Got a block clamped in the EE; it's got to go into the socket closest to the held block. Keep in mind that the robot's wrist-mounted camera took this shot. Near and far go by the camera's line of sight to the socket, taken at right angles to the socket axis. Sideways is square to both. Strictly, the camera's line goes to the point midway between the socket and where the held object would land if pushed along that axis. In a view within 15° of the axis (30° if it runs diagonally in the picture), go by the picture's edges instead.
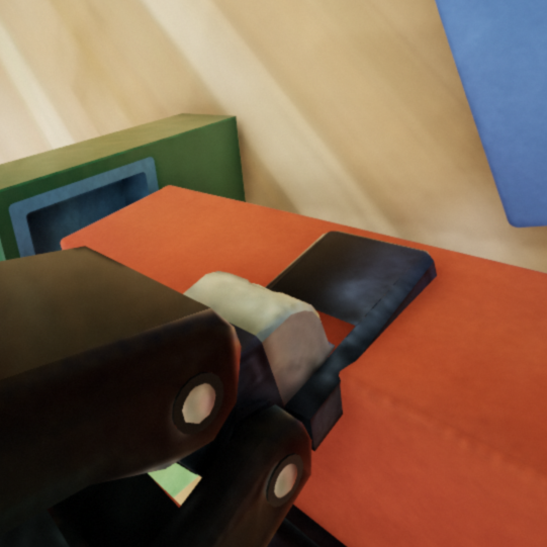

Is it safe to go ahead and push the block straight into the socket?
No. Roll the block 5 degrees clockwise, as seen from its tail end. Move the block 7 mm towards the camera. Then guide it straight in.
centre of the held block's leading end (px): (132, 265)
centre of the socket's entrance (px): (102, 251)
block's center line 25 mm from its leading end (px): (187, 292)
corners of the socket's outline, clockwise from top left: (25, 213), (145, 171), (163, 281), (55, 339)
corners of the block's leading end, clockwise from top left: (56, 239), (168, 183), (193, 286), (94, 353)
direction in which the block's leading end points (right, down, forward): [-0.64, -0.13, 0.76]
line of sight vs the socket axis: 35 degrees
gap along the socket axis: 8 mm
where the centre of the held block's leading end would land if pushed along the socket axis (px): (118, 259)
